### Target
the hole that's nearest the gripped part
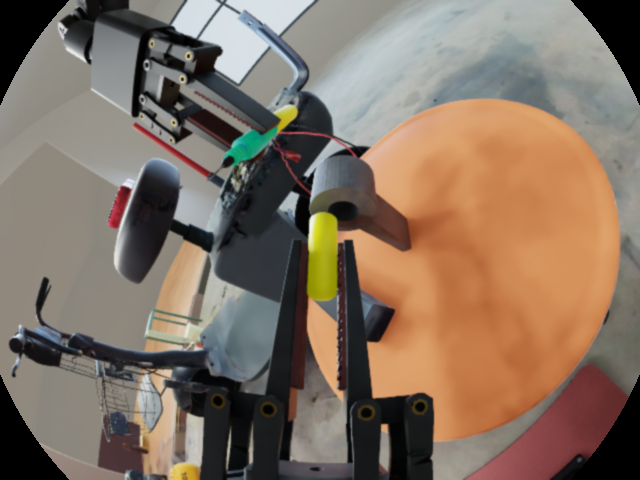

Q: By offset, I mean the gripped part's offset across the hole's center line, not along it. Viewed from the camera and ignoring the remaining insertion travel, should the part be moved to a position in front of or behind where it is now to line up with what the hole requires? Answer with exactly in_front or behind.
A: in_front

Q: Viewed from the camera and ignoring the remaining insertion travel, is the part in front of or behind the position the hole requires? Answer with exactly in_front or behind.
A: behind

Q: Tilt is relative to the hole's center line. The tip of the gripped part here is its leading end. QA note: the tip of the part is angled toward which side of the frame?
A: Left

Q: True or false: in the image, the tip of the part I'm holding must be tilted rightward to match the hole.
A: True

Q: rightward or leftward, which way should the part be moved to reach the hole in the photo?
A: rightward

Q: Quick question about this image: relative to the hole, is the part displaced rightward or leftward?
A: It's displaced leftward.
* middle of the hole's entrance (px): [343, 211]
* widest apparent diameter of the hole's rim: 31 px
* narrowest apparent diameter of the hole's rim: 20 px
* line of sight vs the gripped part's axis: 52°
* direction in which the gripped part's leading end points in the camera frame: [0.03, -0.84, 0.55]
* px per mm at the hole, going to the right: 1.7
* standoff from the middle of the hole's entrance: 3.2 mm
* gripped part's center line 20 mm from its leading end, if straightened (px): [320, 248]
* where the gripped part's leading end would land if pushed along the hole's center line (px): [323, 216]
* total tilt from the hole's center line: 3°
